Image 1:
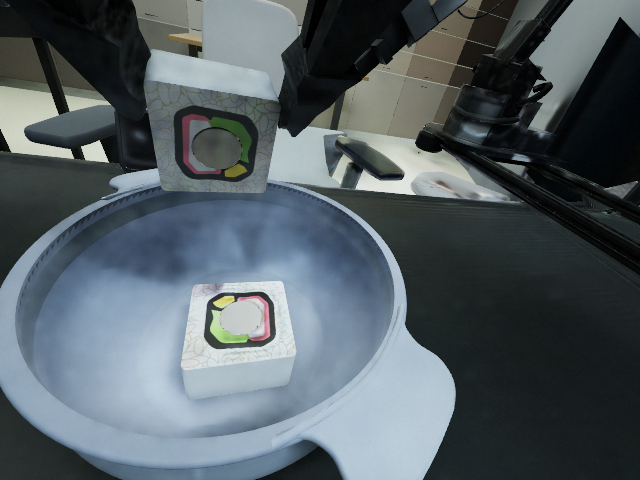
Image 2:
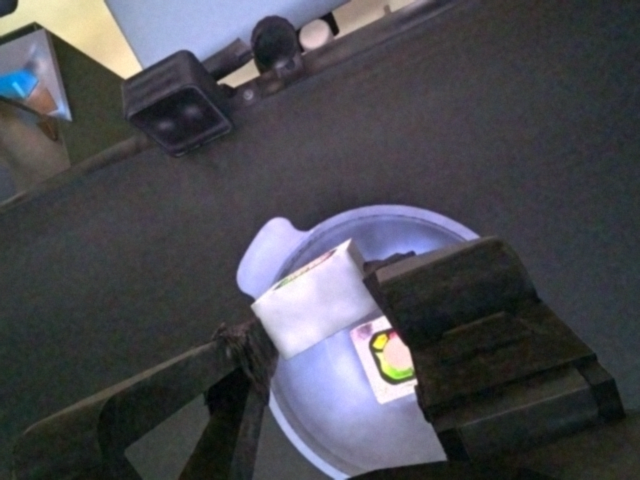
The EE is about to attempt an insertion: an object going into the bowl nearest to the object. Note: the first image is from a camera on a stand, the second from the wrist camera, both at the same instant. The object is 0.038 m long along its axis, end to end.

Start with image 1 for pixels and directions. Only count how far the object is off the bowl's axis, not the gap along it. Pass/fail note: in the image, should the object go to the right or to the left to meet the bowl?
To the right
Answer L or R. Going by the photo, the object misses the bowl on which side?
L
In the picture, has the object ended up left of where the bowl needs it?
Yes
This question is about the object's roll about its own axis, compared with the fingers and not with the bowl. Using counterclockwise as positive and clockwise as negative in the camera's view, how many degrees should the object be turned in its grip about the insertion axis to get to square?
-8°
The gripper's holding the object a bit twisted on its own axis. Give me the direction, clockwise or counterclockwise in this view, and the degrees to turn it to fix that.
Clockwise, 8°
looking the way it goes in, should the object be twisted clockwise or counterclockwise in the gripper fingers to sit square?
clockwise
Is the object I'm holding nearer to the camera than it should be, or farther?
It's farther than it should be.
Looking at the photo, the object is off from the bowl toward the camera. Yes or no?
No
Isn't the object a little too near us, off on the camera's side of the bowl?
No
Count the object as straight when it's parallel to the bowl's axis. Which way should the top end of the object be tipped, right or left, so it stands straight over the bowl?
It should be tipped left.
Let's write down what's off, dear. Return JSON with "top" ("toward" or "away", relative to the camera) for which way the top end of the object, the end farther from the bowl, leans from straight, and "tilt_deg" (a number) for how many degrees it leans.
{"top": "toward", "tilt_deg": 14}
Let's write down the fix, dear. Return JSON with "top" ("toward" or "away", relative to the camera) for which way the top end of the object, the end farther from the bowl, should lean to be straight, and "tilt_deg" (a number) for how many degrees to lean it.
{"top": "away", "tilt_deg": 14}
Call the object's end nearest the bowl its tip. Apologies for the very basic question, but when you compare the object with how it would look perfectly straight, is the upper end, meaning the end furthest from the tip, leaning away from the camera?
No
